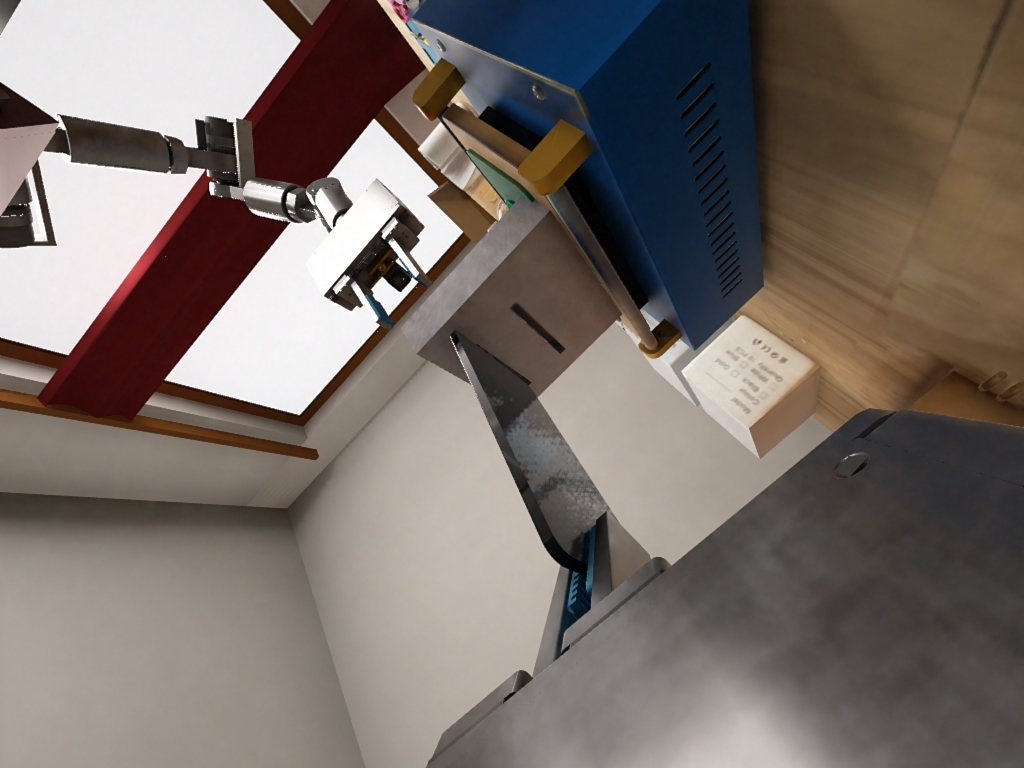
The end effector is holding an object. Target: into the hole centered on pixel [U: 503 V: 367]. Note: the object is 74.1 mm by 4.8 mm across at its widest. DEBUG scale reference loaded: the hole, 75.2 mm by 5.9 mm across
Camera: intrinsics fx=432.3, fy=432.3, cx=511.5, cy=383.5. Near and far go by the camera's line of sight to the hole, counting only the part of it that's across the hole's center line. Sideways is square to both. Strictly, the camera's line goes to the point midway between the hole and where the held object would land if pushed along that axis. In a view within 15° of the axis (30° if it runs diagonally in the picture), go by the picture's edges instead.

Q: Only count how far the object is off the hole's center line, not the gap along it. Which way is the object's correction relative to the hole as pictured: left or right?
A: Right
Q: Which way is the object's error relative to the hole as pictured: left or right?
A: Left
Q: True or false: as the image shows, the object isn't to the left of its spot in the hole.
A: False
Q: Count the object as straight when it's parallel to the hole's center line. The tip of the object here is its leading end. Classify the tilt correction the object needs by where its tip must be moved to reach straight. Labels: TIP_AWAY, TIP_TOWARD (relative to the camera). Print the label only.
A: TIP_TOWARD
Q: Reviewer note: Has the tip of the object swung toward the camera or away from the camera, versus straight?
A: The tip has swung 17° away from the camera.
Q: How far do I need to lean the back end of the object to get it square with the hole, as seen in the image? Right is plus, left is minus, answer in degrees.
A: 4°
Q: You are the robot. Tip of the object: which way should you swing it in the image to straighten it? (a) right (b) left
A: b
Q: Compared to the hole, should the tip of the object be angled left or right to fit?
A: Left.
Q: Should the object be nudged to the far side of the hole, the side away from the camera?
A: Yes
